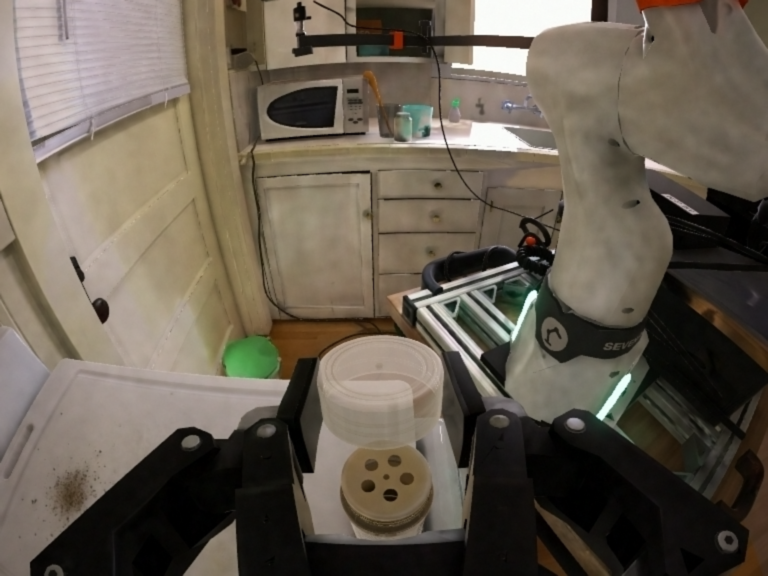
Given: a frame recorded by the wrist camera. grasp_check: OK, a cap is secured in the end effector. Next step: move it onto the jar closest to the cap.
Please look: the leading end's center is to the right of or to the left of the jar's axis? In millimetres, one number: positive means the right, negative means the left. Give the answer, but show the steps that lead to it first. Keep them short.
Leading end at [381, 405], jar at [386, 476]
Gap along the axis ≈ 38.3 mm
Pushed straight on, it lands at [383, 453]
Its miss has a component of 2.0 px to the left
Scale that way ≈ 2.28 px/mm
Offset = 2.0 / 2.28 = 0.9 mm
Final answer: -0.9
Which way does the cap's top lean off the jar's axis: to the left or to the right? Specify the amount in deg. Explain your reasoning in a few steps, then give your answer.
Leading end at [381, 405]
10 mm back along its center line: [380, 384]
If it were straight, that would be at [380, 389]
The difference has a component of 0.2 px to the left
At about 2.88 px/mm, that's 0.2 / 2.88 = 0.1 mm
Its top leans asin(0.1 / 10) = 1° that way, so its leading end points to the right
Final answer: Left, 1°
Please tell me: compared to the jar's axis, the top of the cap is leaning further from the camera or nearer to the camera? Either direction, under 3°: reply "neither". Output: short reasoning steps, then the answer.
Leading end at [381, 405]
10 mm back along its center line: [380, 384]
If it were straight, that would be at [380, 389]
The difference has a component of 5.4 px further from the camera
At about 2.24 px/mm, that's 5.4 / 2.24 = 2.4 mm
Its top leans asin(2.4 / 10) = 14° that way, so its leading end points nearer to the camera
Final answer: Further
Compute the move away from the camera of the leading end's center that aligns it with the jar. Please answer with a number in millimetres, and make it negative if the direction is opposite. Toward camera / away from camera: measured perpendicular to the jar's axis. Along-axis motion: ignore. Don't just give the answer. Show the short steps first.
Leading end at [381, 405], jar at [386, 476]
Gap along the axis ≈ 38.3 mm
Pushed straight on, it lands at [383, 453]
Its miss has a component of 23.7 px further from the camera
Scale that way ≈ 1.97 px/mm
Offset = 23.7 / 1.97 = 12.0 mm
Final answer: -12.0
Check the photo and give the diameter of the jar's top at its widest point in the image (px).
91 px
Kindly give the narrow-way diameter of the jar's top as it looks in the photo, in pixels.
79 px
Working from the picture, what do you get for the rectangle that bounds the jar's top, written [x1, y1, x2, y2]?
[341, 438, 431, 518]
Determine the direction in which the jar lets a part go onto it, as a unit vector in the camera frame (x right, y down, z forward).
[0.02, 0.81, 0.59]
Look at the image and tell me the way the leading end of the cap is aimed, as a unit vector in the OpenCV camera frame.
[0.03, 0.93, 0.38]
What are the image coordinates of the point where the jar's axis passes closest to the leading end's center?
[384, 433]
